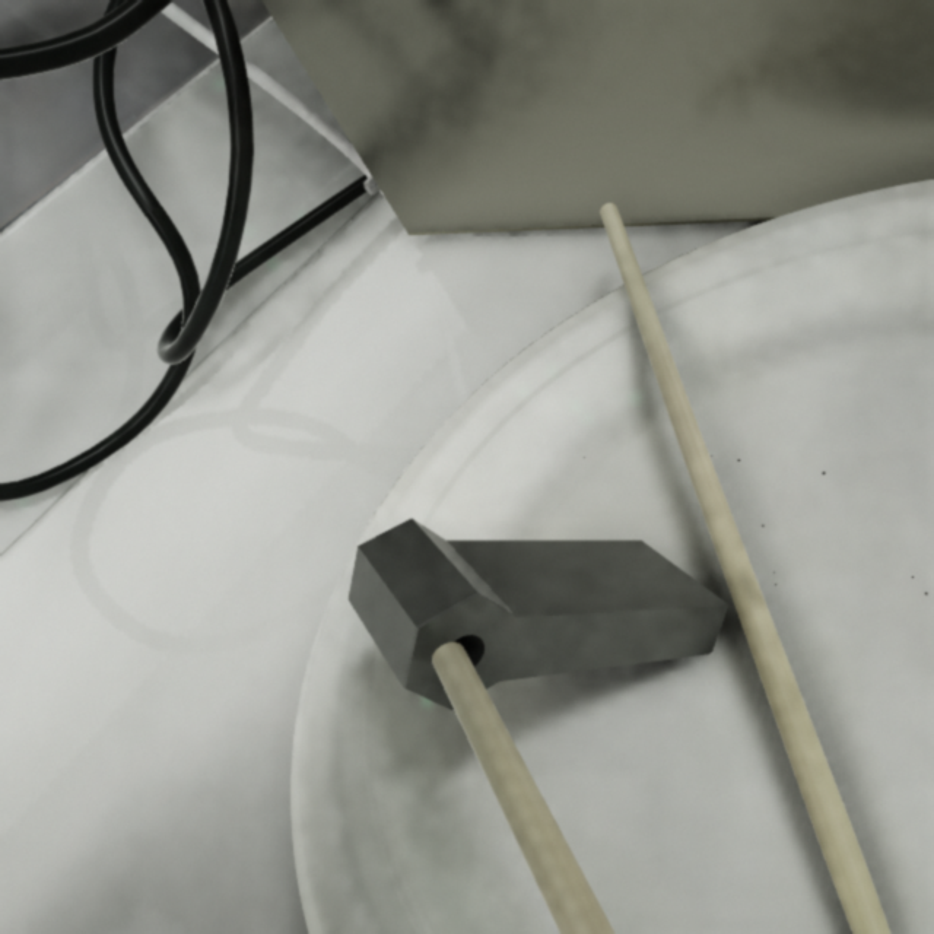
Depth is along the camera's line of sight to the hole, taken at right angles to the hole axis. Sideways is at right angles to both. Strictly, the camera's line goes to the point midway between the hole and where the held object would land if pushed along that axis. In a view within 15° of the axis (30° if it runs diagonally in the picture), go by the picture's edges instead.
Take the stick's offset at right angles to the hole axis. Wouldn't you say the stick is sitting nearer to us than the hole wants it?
Yes
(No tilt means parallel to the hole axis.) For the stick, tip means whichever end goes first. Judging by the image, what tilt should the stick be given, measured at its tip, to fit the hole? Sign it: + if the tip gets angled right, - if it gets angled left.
-7°
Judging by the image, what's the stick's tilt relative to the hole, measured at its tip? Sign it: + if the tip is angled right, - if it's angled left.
7°
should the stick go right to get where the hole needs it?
yes
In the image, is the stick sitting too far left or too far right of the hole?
Left
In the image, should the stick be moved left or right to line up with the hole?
Right
